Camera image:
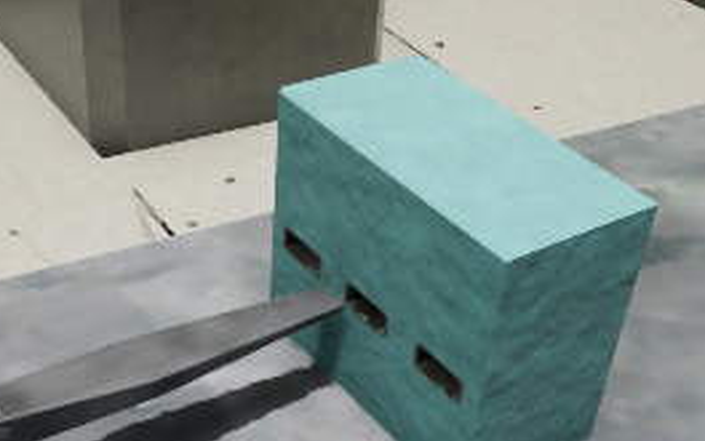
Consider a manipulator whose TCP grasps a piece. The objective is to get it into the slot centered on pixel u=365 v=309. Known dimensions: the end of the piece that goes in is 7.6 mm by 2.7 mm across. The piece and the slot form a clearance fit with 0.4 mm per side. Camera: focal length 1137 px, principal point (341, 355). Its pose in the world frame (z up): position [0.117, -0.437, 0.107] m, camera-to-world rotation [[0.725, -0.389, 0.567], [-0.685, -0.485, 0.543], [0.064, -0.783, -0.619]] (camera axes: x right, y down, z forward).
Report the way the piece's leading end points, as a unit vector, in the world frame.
[0.99, -0.13, 0.00]
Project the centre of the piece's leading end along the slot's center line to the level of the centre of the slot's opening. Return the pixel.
(338, 295)
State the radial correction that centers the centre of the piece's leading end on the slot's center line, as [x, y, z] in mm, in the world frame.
[-0.8, -6.1, 1.6]
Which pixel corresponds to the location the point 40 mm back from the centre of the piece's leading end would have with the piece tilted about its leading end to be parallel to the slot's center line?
(63, 395)
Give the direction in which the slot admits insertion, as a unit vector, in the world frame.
[0.99, -0.14, 0.00]
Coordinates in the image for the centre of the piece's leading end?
(334, 297)
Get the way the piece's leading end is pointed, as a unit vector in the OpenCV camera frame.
[0.81, -0.32, 0.50]
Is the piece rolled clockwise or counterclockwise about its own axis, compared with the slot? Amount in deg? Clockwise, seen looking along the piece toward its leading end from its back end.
Clockwise, 1.3°
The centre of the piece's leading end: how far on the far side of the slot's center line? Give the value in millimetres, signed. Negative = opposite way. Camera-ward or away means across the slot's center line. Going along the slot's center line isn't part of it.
5.6
